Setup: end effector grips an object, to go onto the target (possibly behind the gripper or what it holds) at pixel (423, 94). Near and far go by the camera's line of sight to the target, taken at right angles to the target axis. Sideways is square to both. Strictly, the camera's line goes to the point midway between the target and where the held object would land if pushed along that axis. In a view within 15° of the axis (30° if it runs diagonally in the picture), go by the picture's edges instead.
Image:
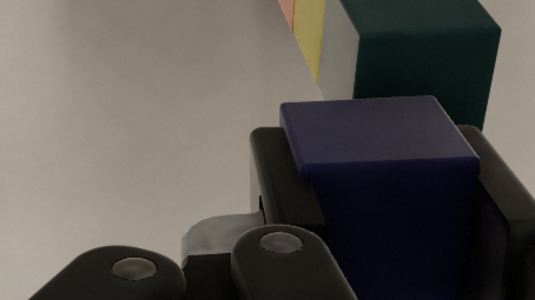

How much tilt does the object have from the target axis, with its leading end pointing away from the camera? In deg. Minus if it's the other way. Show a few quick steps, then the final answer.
If it were straight, the object would be seen about 38° from end-on
It's seen about 27° from end-on
Its back end leans 38 - 27 = 11° toward the camera, so its leading end points away from the camera
Answer: +11
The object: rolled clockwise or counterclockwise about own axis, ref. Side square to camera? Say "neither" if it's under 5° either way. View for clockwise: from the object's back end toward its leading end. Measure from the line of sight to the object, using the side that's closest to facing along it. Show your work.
Across its leading end, its midline runs from (279, 170) to (431, 164)
Square to the camera, that would run from (285, 196) to (426, 137)
So it's rolled about 23° clockwise
Answer: clockwise
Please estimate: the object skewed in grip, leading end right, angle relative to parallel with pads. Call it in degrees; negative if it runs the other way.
0
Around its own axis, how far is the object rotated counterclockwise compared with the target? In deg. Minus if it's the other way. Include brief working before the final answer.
Across its leading end, its midline runs from (279, 170) to (431, 164)
Matched to the target, that would run from (279, 168) to (431, 166)
So it's rolled about 2° counterclockwise
Answer: +2
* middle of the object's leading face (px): (355, 167)
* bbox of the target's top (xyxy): [346, 27, 505, 157]
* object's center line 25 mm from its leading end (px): (387, 239)
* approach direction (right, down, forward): [-0.07, -0.52, 0.85]
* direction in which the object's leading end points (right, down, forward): [0.01, -0.36, 0.93]
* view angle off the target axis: 36°
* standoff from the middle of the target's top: 15.1 mm
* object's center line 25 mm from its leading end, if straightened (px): (397, 264)
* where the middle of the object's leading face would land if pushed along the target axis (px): (333, 119)
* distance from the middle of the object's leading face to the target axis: 16.5 mm
